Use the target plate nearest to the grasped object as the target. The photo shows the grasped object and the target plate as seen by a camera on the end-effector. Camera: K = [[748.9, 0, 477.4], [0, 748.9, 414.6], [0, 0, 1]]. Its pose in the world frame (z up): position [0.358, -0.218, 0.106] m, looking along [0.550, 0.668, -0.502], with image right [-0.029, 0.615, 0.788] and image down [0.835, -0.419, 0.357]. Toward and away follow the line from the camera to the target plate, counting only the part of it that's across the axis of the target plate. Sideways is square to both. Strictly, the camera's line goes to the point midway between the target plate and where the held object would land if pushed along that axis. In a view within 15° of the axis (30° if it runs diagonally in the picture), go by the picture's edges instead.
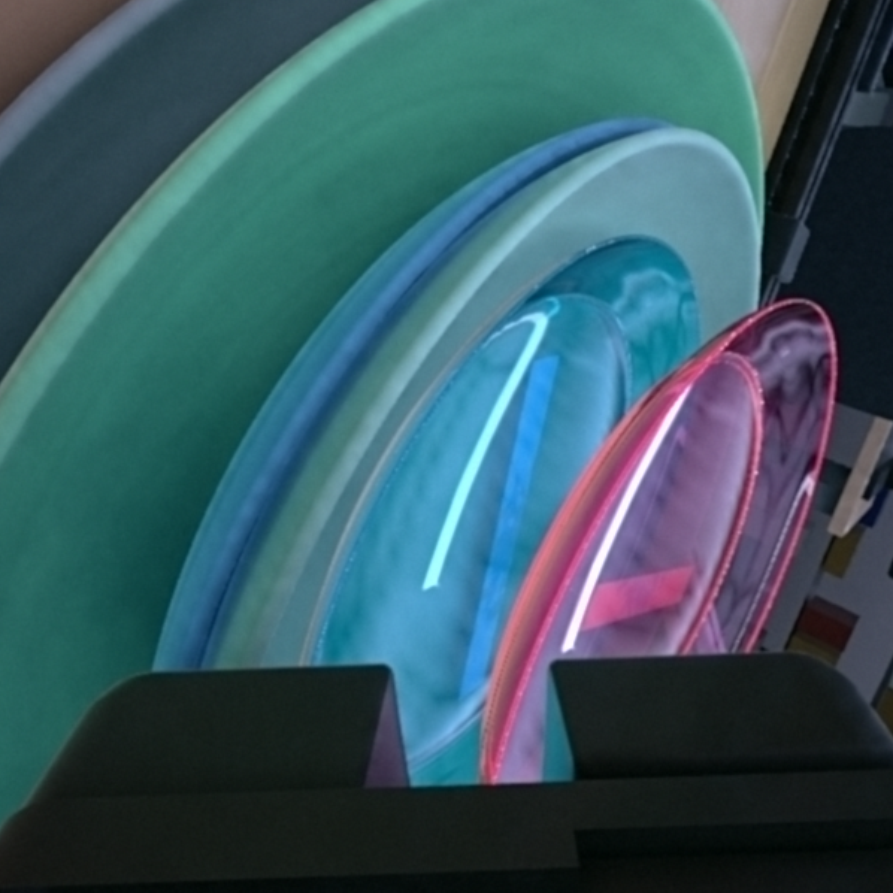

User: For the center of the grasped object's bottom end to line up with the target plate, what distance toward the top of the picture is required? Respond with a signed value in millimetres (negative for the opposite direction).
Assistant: -8.8

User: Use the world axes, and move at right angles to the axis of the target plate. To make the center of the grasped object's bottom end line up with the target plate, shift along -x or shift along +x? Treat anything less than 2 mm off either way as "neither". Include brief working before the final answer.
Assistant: Move toward the bottom of the picture ≈ 8.8 mm, along [0.68, -0.74, 0.00]
Move to the far side ≈ -27.3 mm, along [0.74, 0.68, 0.00]
x: 8.8 × 0.68 + -27.3 × 0.74 = -14.2 mm
=> -x

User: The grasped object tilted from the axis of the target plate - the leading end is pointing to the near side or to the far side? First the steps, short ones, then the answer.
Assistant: Leading end at (643, 588)
10 mm back along its center line: (678, 607)
If it were straight, that would be at (679, 607)
The difference has a component of 0.7 px to the near side
At about 0.8 px/mm, that's 0.7 / 0.8 = 0.9 mm
Its tail end leans asin(0.9 / 10) = 5° that way, so its leading end points to the far side
=> Far side

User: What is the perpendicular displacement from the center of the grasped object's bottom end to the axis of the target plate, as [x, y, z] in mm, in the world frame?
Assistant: [-14.1, -25.0, 0.0]

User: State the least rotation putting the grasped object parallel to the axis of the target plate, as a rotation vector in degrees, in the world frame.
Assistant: [-4, 3, 0]

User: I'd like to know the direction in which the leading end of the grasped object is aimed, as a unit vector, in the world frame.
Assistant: [0.05, 0.06, -1.00]

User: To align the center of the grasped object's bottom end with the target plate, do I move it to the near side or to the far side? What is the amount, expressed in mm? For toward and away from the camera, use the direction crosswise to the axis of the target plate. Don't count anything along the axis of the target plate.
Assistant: 27.3 mm to the near side

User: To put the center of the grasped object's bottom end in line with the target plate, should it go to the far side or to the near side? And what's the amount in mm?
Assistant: 27.3 mm to the near side

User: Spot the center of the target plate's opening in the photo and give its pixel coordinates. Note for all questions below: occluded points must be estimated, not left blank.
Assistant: (571, 591)

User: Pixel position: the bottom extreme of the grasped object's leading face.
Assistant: (524, 822)

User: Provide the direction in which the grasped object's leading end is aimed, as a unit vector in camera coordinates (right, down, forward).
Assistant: [-0.75, -0.34, 0.57]

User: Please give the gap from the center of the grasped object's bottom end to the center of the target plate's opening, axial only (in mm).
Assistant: 7.6

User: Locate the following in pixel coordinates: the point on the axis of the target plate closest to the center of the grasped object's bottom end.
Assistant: (600, 607)

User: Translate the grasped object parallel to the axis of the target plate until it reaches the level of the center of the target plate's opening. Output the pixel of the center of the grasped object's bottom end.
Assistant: (617, 574)
